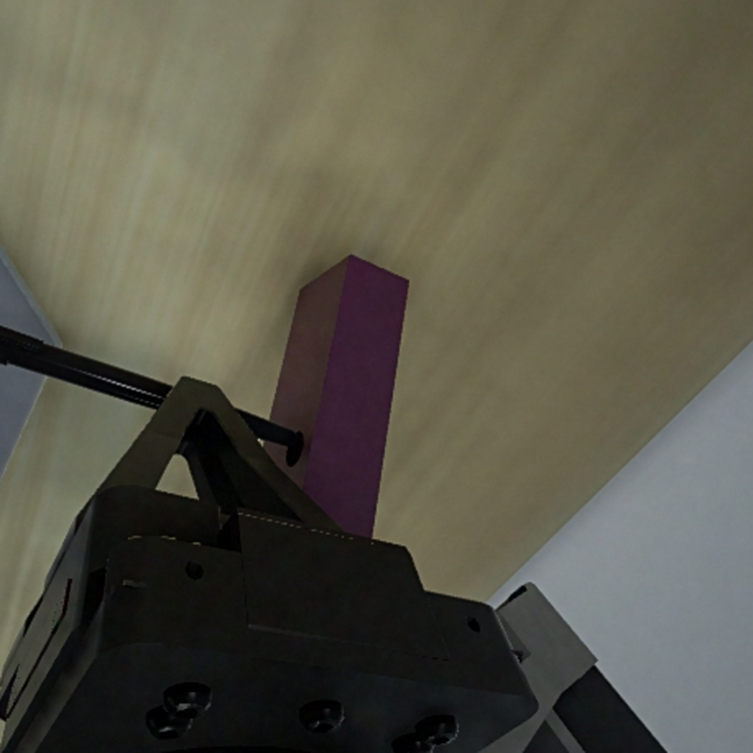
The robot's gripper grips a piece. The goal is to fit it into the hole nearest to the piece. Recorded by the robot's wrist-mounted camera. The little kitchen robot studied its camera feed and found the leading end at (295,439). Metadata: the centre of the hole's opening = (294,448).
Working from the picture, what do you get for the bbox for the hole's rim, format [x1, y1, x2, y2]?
[286, 431, 303, 466]
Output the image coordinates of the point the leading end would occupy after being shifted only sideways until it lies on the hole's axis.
(290,447)
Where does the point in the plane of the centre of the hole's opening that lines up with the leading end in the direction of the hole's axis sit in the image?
(299,441)
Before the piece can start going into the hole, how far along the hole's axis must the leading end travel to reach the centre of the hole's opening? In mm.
1.5 mm
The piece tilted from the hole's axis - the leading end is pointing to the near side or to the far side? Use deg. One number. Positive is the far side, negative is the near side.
0
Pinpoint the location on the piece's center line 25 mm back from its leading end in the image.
(225,417)
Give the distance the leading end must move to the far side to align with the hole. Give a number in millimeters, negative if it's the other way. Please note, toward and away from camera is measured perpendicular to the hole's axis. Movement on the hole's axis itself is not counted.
1.5
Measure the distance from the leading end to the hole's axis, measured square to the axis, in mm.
3.2
